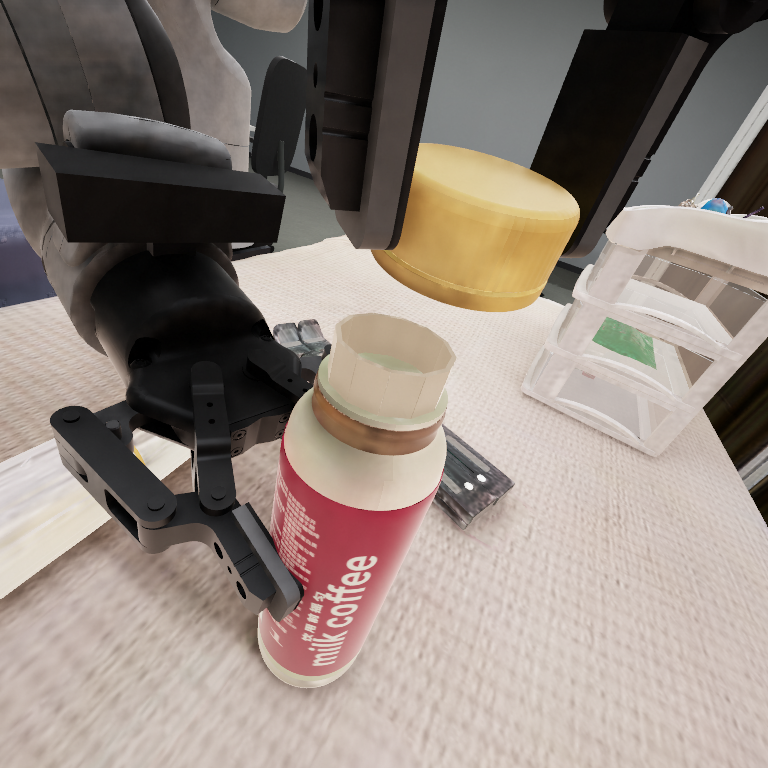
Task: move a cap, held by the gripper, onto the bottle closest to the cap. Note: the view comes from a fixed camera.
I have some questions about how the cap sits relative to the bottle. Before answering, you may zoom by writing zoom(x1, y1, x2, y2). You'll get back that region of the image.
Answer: zoom(240, 120, 680, 560)
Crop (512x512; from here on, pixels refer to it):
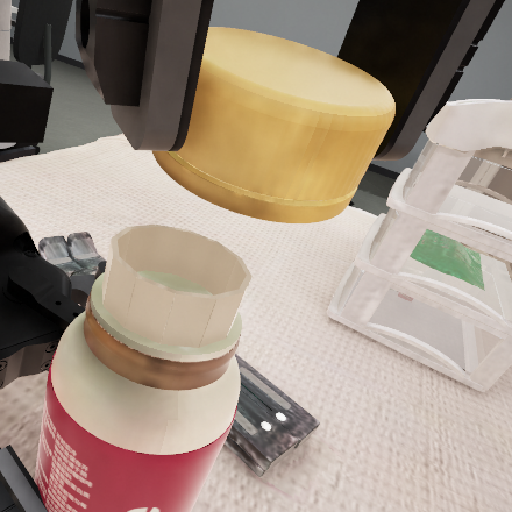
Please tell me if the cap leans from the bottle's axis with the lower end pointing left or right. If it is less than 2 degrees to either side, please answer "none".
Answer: none
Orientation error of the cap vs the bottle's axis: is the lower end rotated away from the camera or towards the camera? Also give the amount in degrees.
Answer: Away, 11 degrees
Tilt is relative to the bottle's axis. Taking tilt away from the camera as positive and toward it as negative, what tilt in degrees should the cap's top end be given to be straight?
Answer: +11°
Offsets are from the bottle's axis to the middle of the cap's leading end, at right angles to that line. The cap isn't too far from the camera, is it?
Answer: No, it isn't.
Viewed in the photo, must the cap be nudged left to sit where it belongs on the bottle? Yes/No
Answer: Yes
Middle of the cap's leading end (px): x=250, y=164
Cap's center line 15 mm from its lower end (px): x=279, y=83
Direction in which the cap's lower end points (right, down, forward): [-0.20, 0.69, 0.69]
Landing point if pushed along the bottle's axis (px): x=212, y=273
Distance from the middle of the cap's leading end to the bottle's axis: 8 mm
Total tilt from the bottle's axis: 11 degrees
